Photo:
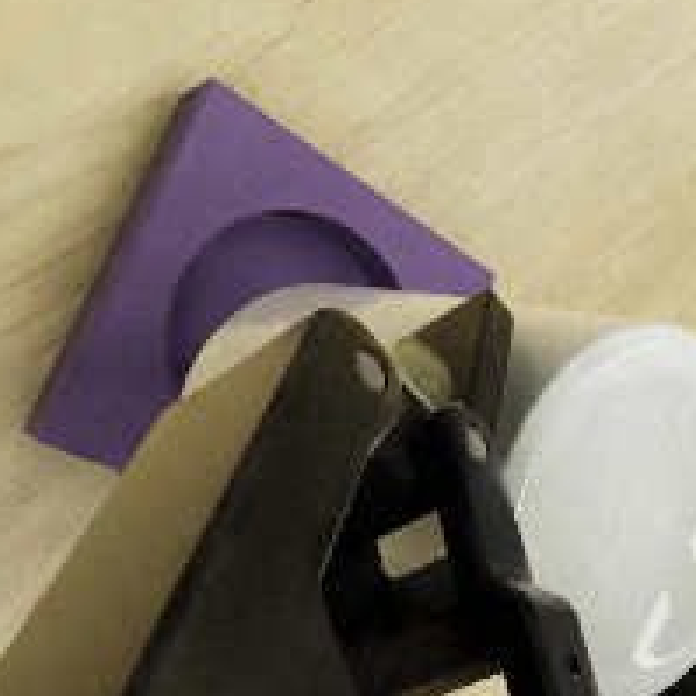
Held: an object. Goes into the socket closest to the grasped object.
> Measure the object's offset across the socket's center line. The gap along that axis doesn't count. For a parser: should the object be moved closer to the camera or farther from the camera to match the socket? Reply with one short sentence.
It should be moved farther from the camera.
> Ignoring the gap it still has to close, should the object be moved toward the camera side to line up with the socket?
No
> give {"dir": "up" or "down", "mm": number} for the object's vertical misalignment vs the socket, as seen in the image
{"dir": "down", "mm": 25.7}
